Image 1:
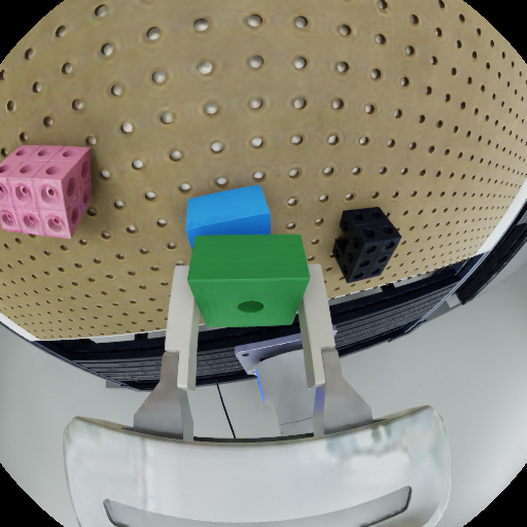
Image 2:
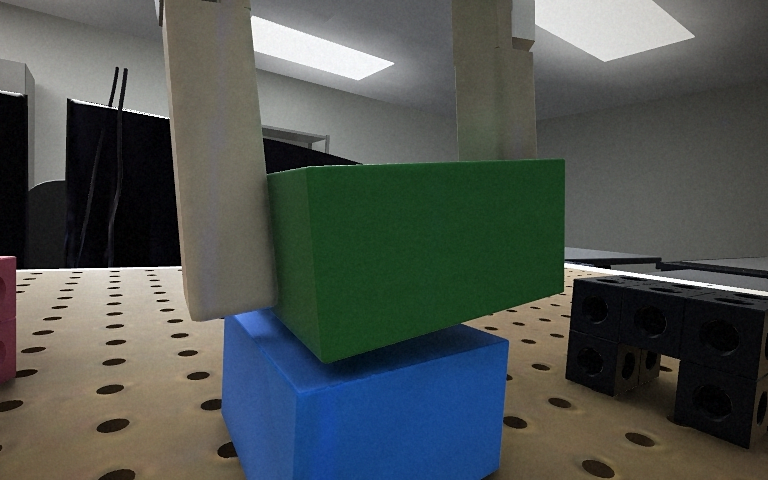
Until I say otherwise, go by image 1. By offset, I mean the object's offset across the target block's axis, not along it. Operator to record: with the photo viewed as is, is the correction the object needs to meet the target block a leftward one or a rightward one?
Leftward
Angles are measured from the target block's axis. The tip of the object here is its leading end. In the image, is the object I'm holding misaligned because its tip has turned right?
Yes
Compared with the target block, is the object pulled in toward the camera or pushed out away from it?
Pushed out
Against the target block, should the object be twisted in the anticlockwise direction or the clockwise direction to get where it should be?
anticlockwise
